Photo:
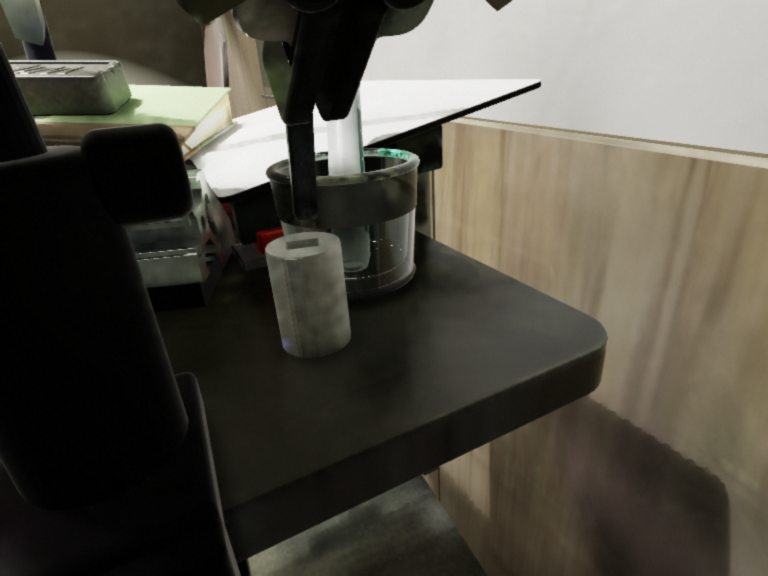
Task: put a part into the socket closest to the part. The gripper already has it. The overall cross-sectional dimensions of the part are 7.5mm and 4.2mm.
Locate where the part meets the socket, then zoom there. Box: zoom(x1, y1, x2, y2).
zoom(240, 90, 420, 270)
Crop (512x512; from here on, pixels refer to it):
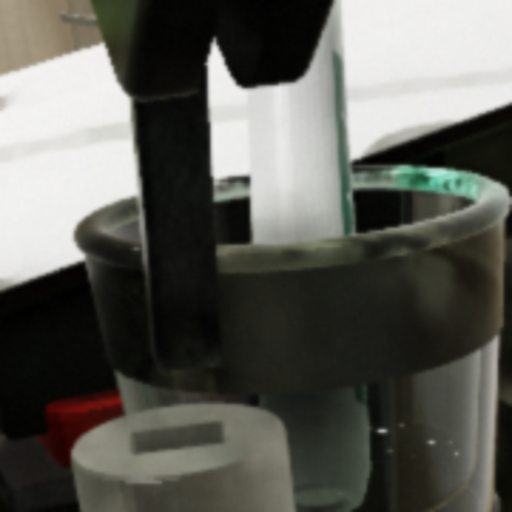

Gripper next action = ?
Swing the part's rear end 4° to the left and 13° further from the camera, pivoting on its bottom. Roll it 8° clockwise, as seen from its rear end. Shift the part 2.2 mm to the left and 1.5 mm nearer to the camera. Then slide it straight in.
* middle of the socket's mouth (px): [178, 437]
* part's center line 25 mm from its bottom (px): [172, 145]
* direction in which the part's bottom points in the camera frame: [-0.04, 0.80, 0.60]
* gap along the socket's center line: 8.3 mm
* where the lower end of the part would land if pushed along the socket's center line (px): [197, 430]
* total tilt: 13°
